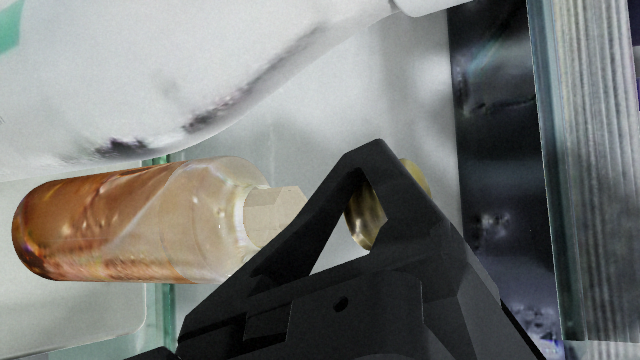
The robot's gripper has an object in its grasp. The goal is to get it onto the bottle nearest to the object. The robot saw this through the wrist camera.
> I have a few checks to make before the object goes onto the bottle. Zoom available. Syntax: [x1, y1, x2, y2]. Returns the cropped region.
[270, 110, 440, 280]
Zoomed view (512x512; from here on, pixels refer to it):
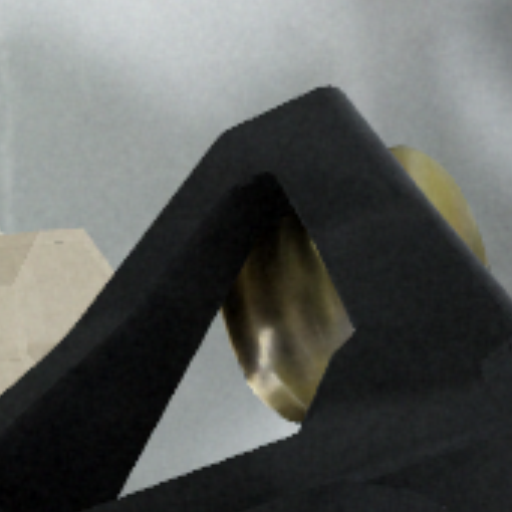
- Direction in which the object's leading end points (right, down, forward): [-0.80, 0.22, 0.55]

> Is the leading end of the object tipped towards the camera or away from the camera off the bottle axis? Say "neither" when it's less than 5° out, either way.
neither
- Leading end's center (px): (285, 299)
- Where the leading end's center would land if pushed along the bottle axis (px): (73, 315)
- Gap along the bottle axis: 28 mm
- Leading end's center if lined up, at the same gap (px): (282, 298)

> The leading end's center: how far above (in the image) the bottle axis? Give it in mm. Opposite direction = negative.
0
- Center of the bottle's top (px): (70, 314)

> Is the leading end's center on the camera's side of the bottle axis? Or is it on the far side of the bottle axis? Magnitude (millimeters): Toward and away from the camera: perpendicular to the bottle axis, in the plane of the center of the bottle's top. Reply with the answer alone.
1 mm to the far side

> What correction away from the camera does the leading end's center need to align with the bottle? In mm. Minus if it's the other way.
-1

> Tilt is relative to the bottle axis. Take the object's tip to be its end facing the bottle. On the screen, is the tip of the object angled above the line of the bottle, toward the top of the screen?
No

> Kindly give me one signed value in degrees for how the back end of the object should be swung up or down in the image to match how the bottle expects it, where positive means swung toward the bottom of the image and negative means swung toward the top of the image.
+7°
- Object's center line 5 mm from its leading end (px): (326, 290)
